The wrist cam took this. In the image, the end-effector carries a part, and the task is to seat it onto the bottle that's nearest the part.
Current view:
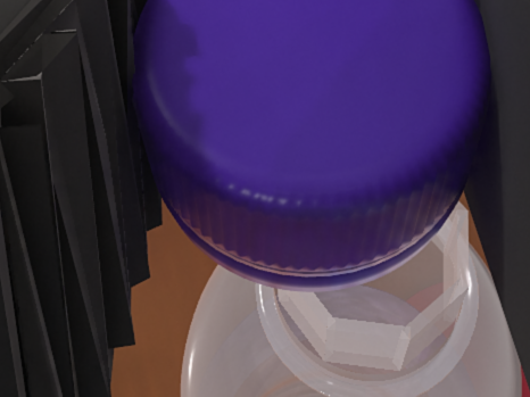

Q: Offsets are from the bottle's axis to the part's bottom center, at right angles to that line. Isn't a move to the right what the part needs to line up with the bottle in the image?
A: Yes

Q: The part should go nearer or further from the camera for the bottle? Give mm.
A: Further, 3.4 mm.
